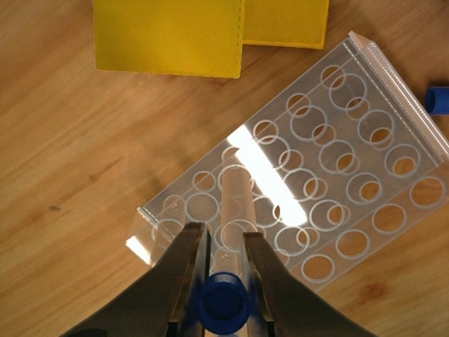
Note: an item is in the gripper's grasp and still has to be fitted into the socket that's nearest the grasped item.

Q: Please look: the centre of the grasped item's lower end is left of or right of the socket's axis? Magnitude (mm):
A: 4.8 mm left
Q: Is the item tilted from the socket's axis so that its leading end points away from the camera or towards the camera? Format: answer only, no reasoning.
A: Away
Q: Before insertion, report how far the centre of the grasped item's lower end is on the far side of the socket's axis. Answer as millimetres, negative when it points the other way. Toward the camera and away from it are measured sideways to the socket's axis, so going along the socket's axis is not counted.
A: 0.1
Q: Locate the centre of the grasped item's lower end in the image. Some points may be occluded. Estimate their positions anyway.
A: (223, 289)
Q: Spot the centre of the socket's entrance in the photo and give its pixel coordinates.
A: (239, 236)
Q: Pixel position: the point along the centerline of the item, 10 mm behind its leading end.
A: (223, 300)
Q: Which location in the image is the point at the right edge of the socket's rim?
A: (257, 235)
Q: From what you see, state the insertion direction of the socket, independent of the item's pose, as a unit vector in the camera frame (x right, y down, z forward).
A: [0.01, -0.38, 0.93]
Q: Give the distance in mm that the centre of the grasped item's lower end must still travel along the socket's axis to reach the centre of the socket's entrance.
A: 28.3 mm
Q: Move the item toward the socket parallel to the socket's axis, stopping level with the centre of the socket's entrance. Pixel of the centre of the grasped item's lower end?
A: (224, 236)
